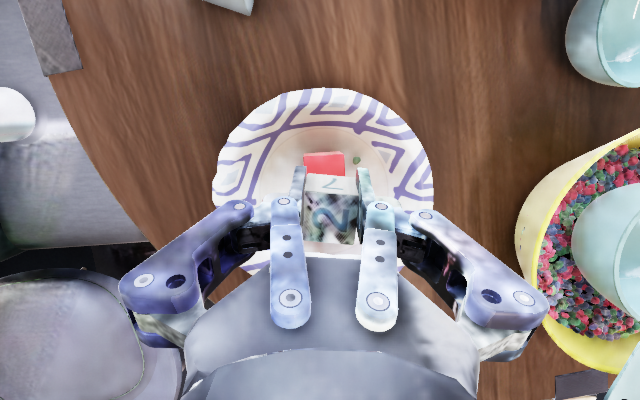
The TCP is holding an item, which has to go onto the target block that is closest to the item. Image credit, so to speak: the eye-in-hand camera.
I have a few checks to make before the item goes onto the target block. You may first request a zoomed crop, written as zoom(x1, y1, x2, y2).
zoom(250, 100, 410, 260)
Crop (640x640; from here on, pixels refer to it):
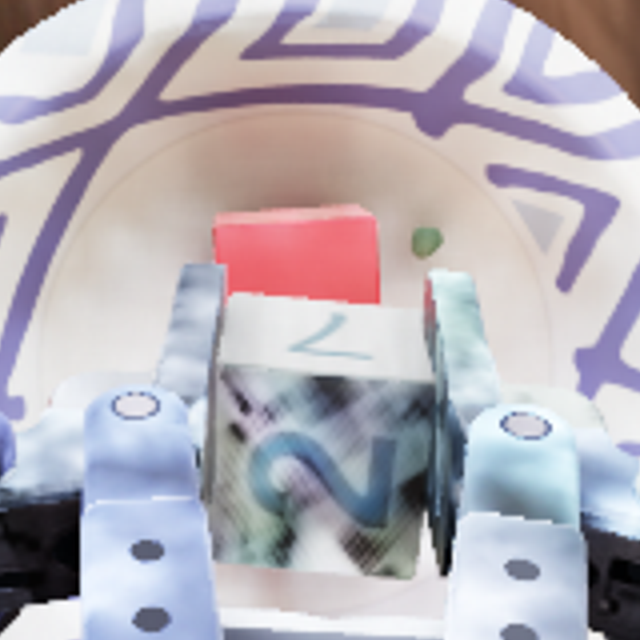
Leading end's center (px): [319, 391]
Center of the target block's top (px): [305, 392]
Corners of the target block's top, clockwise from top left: [211, 225], [378, 214], [393, 548], [236, 560]
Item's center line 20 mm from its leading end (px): [318, 446]
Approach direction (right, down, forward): [-0.05, -0.21, 0.98]
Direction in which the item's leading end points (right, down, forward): [0.03, -0.39, 0.92]
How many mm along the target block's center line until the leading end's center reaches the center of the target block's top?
Unclear when looking along the axis: about 20 to 44 mm. A side view would help.
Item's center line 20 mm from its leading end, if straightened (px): [329, 420]
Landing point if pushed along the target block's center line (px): [309, 363]
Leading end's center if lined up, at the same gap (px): [315, 422]
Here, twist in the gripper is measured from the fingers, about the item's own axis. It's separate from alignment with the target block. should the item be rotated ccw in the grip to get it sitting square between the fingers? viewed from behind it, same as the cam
yes
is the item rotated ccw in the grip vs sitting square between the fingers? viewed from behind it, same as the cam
no
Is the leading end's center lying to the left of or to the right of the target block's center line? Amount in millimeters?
0.6 mm right
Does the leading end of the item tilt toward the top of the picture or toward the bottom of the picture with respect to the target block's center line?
Up
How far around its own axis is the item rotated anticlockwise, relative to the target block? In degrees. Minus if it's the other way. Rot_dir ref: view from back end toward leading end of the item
-8
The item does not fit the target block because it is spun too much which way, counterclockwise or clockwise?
clockwise
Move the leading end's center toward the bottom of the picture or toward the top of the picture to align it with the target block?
Down
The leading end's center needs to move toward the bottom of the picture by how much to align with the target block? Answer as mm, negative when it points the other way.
+5.0
